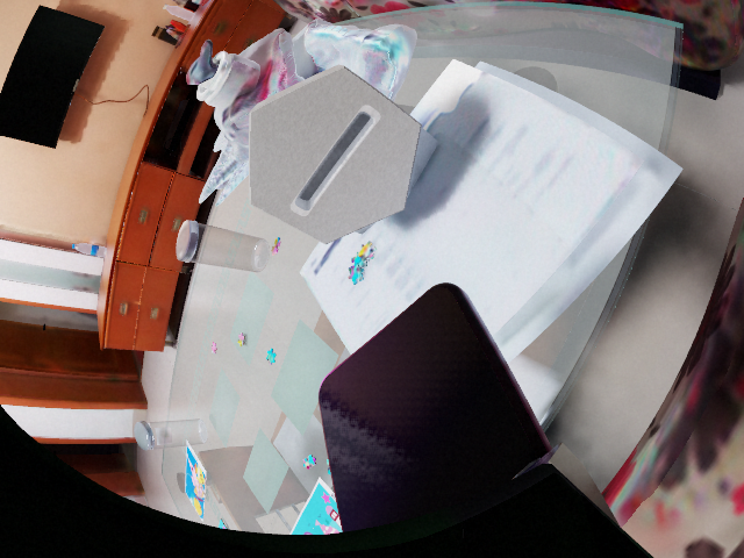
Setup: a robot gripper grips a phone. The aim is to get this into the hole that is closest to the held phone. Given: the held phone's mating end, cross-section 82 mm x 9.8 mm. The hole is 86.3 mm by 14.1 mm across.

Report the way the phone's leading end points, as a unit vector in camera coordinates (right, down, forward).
[-0.22, -0.64, 0.73]

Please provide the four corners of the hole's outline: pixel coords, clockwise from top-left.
[361, 109], [377, 120], [308, 212], [292, 203]

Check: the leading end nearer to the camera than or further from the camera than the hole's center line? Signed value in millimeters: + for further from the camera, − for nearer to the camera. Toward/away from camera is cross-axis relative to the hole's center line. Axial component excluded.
30.1

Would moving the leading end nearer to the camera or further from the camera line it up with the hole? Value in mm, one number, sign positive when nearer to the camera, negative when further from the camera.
30.1

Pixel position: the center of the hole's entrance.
[333, 162]

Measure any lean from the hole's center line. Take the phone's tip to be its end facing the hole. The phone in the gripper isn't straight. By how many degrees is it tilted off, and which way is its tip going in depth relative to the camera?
4°, tip toward the camera

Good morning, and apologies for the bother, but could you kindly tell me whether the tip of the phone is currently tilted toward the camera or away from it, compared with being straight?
Toward

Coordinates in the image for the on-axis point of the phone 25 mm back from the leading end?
[395, 386]

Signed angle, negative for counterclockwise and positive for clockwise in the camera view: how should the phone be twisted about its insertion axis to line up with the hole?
-5°

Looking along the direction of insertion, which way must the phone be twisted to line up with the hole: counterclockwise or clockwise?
counterclockwise

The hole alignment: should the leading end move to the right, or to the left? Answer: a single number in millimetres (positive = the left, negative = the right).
1.0

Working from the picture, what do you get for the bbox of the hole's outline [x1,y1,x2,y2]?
[292, 109, 377, 212]

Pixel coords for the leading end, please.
[380, 336]

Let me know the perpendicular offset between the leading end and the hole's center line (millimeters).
30.1
